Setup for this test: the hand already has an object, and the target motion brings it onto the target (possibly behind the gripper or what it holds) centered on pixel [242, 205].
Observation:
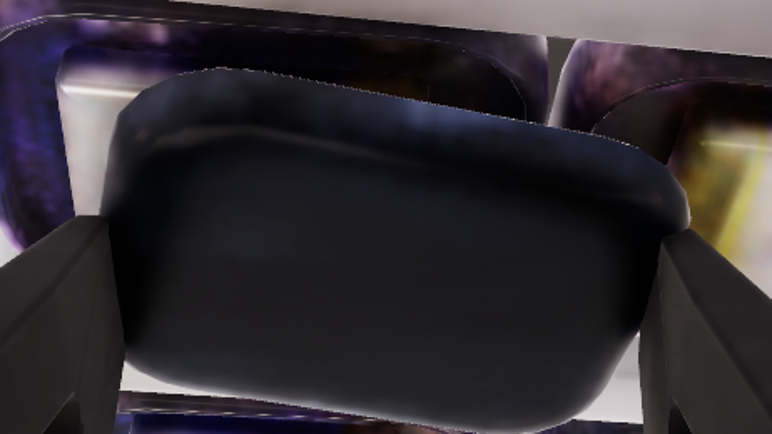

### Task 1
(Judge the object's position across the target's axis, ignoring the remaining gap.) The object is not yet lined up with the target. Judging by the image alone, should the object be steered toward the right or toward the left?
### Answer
Toward the left

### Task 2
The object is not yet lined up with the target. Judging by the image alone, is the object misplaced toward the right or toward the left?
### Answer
Toward the right

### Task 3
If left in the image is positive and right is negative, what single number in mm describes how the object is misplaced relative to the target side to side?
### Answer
-12.0 mm

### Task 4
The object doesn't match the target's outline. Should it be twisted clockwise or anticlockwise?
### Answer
anticlockwise

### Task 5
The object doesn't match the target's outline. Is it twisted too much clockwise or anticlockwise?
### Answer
clockwise

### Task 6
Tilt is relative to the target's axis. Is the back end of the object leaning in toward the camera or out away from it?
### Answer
toward

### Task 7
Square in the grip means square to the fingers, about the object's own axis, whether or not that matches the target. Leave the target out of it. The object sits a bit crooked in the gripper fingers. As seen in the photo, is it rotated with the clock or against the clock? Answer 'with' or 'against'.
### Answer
with

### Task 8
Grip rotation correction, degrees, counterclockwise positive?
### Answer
+12°
